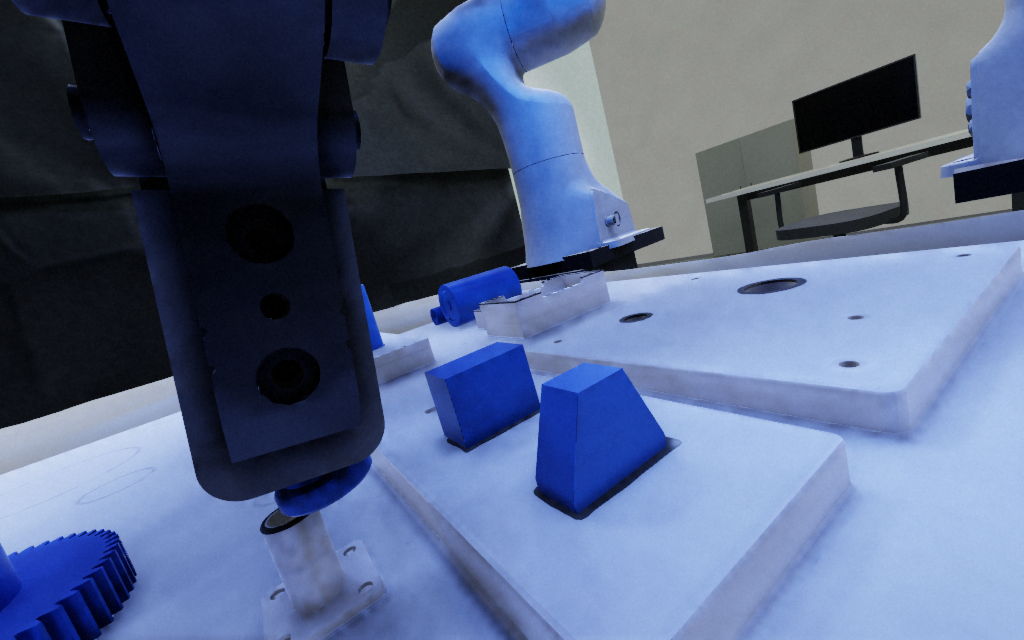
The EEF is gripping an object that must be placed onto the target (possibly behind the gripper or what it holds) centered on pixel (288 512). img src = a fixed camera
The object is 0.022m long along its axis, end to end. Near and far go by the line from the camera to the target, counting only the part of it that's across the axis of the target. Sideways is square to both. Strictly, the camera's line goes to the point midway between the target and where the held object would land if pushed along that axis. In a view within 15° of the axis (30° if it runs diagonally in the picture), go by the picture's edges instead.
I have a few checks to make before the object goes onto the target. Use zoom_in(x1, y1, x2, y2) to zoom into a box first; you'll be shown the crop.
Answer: zoom_in(230, 350, 490, 610)
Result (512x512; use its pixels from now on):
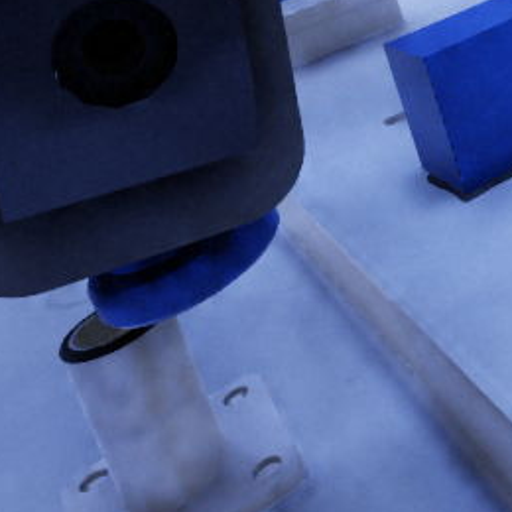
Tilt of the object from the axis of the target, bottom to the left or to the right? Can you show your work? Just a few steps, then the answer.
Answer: Bottom at (196, 266)
10 mm back along its center line: (143, 162)
If it were straight, that would be at (154, 157)
The difference has a component of 11.2 px to the left
At about 14.28 px/mm, that's 11.2 / 14.28 = 0.8 mm
Its top leans asin(0.8 / 10) = 5° that way, so its bottom points to the right
=> Right
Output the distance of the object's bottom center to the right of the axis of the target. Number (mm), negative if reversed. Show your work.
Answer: Bottom at (196, 266), target at (114, 320)
Gap along the axis ≈ 2.0 mm
Pushed straight on, it lands at (204, 288)
Its miss has a component of 96.2 px to the right
Scale that way ≈ 14.34 px/mm
Offset = 96.2 / 14.34 = 6.7 mm
=> 6.7
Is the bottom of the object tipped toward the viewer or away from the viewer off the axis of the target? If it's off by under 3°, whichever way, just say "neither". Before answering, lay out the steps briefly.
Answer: If it were straight, the object would be seen about 68° from end-on
It's seen about 68° from end-on
Its top leans 68 - 68 = 0°
=> neither
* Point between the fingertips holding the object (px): (116, 110)
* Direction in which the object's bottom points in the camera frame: [0.32, 0.92, 0.21]
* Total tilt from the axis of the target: 5°
